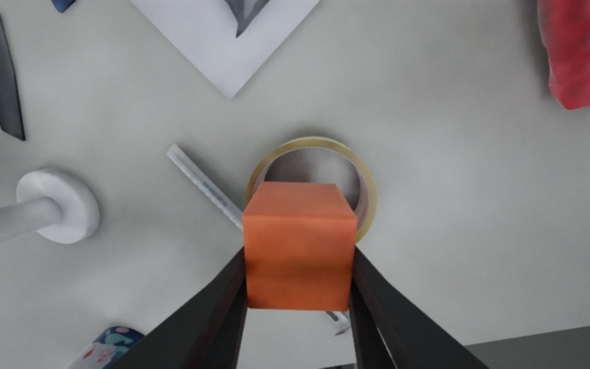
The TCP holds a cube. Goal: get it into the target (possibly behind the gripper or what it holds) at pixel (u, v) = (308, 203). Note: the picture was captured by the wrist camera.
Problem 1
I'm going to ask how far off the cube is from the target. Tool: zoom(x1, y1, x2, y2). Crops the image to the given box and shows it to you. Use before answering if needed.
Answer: zoom(160, 119, 410, 369)
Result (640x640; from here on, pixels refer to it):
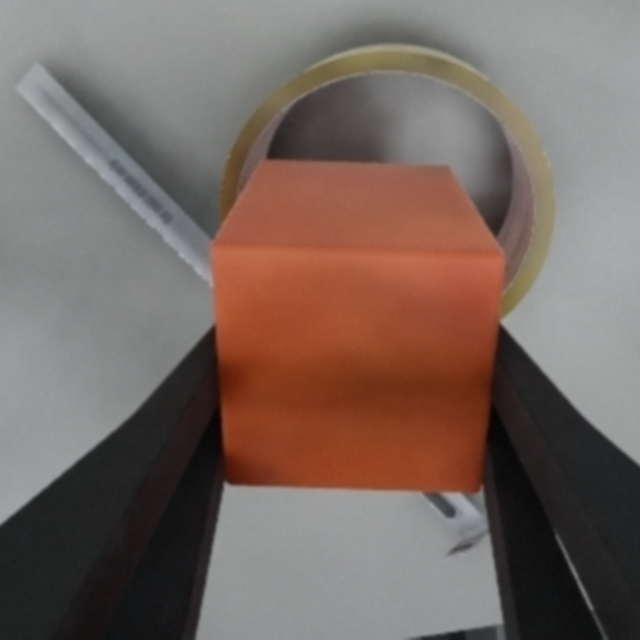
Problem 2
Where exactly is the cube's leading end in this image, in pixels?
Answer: (352, 253)
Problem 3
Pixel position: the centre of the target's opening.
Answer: (379, 216)
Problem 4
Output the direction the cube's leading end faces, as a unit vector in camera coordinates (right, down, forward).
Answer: [0.02, -0.29, 0.96]
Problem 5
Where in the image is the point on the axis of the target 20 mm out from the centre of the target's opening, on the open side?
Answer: (373, 250)
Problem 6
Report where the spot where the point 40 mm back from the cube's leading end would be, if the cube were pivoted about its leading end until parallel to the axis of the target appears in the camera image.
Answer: (328, 347)
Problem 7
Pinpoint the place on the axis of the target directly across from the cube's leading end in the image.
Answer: (378, 222)
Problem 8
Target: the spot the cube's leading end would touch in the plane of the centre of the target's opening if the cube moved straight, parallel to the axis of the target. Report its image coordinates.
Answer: (354, 247)
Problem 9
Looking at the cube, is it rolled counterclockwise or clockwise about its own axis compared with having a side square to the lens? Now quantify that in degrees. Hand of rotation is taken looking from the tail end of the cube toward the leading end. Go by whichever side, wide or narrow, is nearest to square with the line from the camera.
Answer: 0°
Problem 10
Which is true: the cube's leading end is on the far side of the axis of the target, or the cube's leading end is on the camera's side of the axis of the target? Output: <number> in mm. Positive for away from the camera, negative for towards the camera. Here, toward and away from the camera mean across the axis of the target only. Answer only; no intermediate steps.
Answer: +10
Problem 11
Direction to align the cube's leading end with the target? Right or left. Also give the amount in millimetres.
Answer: right, 5 mm
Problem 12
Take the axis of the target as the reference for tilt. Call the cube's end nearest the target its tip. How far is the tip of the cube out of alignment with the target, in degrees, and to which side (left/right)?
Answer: 6 degrees, left
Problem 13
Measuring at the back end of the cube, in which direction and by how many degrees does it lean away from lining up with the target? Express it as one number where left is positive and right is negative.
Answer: -6°
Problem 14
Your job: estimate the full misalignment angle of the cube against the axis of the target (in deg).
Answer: 6°
